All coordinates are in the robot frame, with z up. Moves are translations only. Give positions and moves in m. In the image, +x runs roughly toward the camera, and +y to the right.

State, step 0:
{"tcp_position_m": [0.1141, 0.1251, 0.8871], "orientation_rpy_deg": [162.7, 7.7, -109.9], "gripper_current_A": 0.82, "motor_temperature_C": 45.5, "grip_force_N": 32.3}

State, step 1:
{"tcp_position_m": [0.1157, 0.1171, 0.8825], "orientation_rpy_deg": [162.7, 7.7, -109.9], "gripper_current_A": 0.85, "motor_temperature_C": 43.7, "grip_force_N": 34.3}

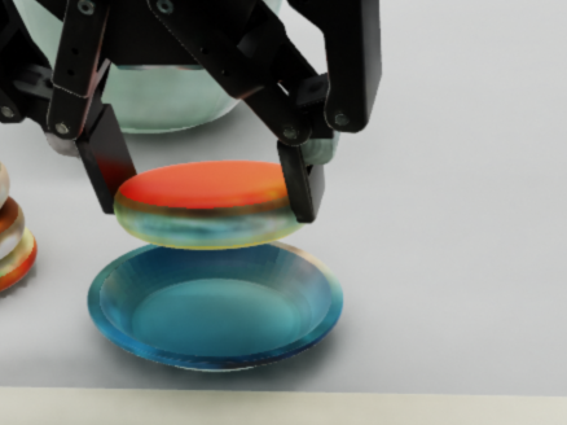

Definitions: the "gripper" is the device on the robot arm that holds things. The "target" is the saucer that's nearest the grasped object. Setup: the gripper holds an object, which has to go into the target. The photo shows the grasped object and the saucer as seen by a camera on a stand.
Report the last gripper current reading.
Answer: 0.85 A
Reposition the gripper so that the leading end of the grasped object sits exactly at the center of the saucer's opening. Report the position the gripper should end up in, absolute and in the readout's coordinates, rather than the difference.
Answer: [0.1158, 0.1170, 0.8530]
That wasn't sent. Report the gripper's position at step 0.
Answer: [0.1141, 0.1251, 0.8871]
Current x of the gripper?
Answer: 0.1157
